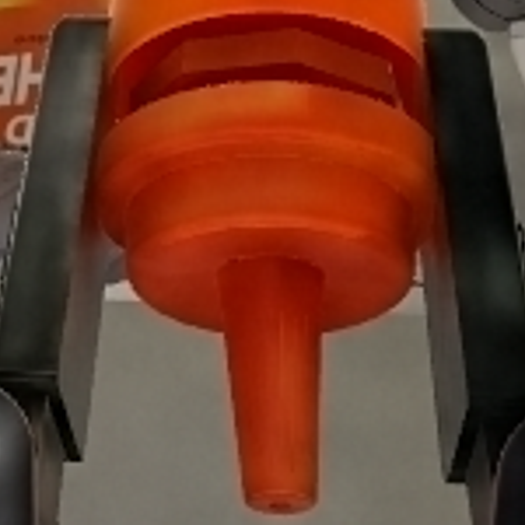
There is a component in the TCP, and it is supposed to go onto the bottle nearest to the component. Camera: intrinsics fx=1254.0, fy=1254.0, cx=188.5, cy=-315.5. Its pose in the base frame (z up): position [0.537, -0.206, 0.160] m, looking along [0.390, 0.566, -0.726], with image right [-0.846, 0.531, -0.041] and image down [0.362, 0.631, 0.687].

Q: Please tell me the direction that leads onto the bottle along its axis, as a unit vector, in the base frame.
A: [0.00, 0.00, -1.00]
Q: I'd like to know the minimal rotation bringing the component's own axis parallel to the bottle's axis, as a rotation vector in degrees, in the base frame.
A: [1, 0, 0]
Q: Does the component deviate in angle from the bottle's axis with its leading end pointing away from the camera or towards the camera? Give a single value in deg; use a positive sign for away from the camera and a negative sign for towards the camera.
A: -1
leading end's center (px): [267, 164]
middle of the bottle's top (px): [268, 134]
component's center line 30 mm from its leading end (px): [268, 501]
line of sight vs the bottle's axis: 63°
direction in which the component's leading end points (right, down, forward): [0.04, -0.69, 0.72]
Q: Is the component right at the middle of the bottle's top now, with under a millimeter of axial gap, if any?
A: no
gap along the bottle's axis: 3.1 mm
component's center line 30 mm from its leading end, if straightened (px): [269, 500]
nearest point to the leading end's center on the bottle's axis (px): [268, 163]
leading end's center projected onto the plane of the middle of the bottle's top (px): [267, 135]
